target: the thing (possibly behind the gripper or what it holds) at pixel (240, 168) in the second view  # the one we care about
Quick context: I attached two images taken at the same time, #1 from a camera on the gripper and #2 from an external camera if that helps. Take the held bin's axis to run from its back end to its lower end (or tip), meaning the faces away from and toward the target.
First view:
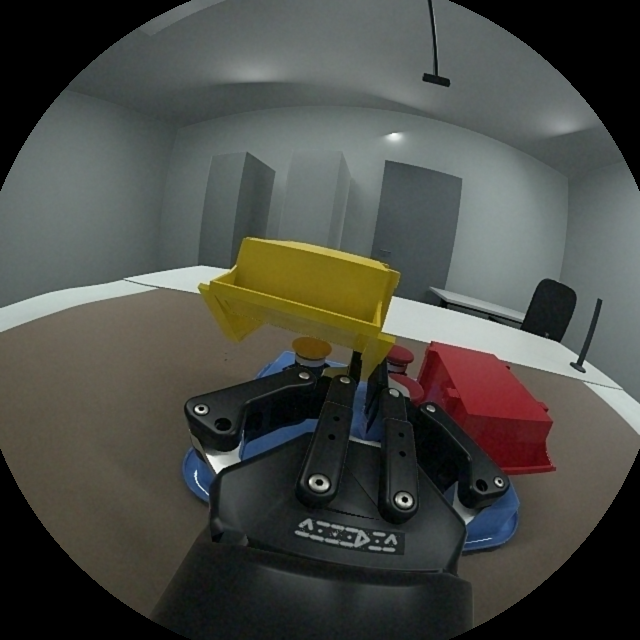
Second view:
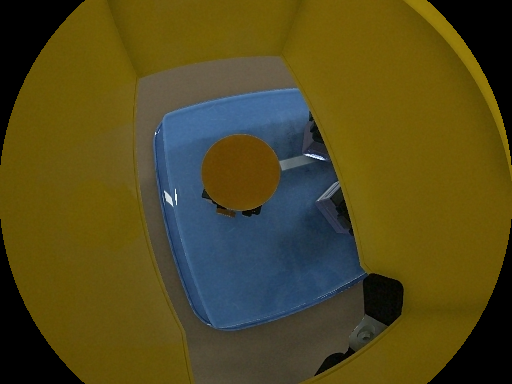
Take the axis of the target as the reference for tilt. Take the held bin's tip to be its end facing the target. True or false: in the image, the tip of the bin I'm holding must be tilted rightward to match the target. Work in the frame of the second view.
True

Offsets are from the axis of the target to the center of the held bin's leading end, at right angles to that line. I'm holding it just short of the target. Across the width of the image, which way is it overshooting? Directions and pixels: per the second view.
To the left.

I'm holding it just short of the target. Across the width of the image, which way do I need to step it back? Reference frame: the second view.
To the right.

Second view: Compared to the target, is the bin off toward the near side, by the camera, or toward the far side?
Toward the far side, 5.5 mm.

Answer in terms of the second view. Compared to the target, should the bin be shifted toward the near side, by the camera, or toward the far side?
Toward the near side, 5.5 mm.

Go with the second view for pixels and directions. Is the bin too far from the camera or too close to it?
Too far from the camera, by 5.5 mm.
